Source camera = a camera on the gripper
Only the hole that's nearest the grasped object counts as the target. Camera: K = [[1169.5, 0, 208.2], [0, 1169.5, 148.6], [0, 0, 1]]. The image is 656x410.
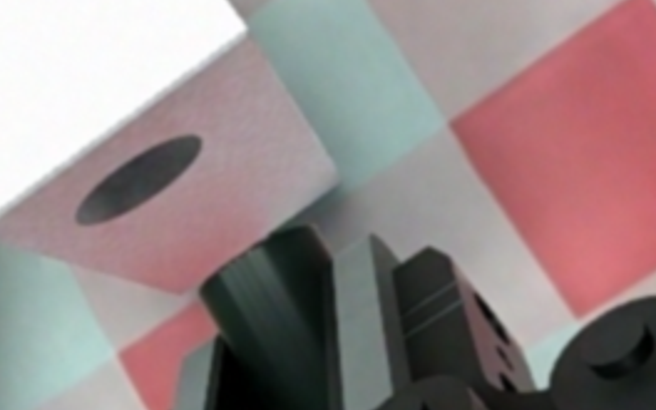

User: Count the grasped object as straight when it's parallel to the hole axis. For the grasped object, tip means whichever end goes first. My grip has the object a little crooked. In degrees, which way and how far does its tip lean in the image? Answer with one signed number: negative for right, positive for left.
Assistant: -3.6°
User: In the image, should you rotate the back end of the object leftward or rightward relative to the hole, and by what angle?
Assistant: Rightward, 3.6°
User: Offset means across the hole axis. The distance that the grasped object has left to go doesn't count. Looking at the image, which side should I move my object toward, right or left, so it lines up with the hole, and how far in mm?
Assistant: Left, 6 mm
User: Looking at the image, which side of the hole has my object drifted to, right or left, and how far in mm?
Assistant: Right, 6 mm
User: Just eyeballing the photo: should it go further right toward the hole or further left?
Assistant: It should go further left.
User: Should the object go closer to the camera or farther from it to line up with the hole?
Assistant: Farther
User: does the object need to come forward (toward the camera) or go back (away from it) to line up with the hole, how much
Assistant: back, 6 mm
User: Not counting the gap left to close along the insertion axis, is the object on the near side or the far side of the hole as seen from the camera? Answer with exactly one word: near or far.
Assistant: near
